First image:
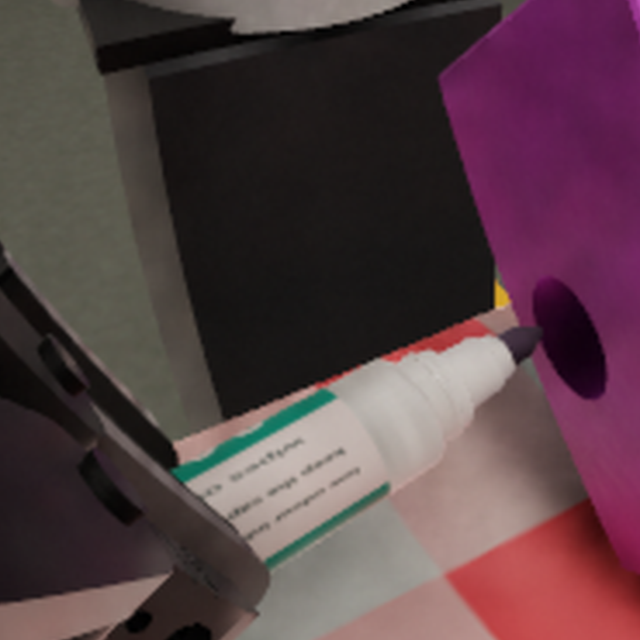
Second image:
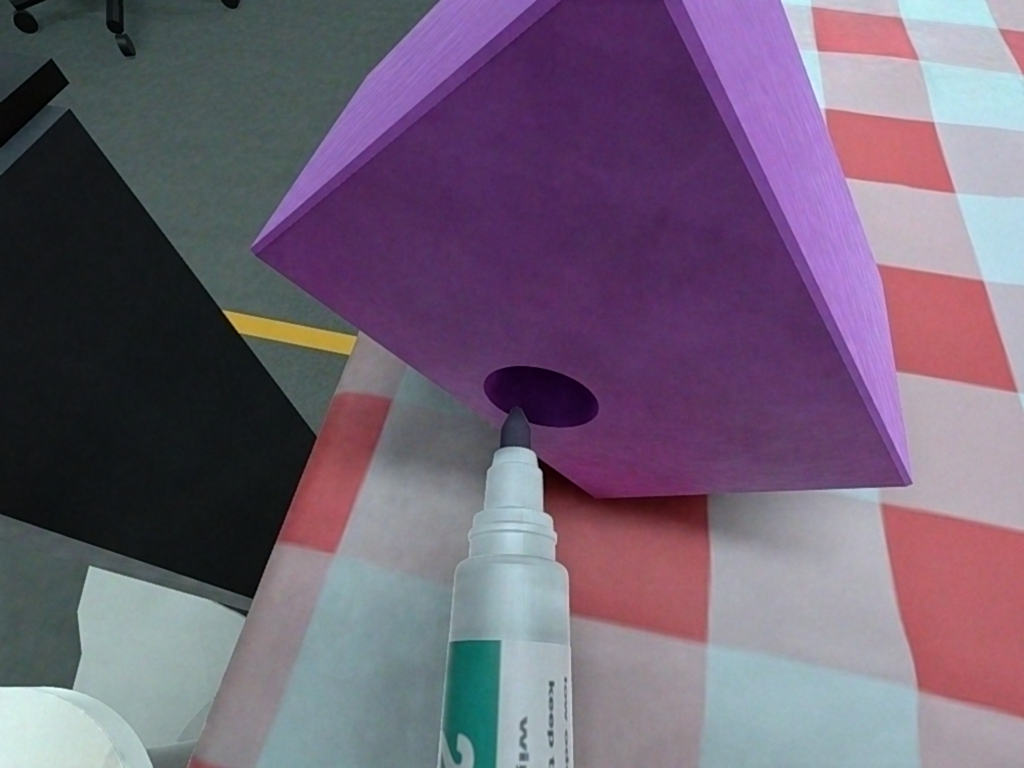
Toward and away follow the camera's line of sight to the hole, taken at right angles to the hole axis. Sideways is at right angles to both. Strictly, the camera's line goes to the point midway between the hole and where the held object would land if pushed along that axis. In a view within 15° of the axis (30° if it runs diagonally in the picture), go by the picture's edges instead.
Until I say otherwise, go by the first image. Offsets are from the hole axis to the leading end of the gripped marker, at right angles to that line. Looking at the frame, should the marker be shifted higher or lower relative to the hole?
Lower
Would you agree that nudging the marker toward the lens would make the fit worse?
No
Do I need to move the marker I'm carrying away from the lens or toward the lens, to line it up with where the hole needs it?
I need to move it toward the lens.
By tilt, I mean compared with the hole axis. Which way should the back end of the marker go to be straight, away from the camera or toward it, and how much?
Away from the camera, 9 degrees.
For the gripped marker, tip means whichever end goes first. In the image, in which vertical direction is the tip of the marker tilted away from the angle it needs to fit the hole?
Up
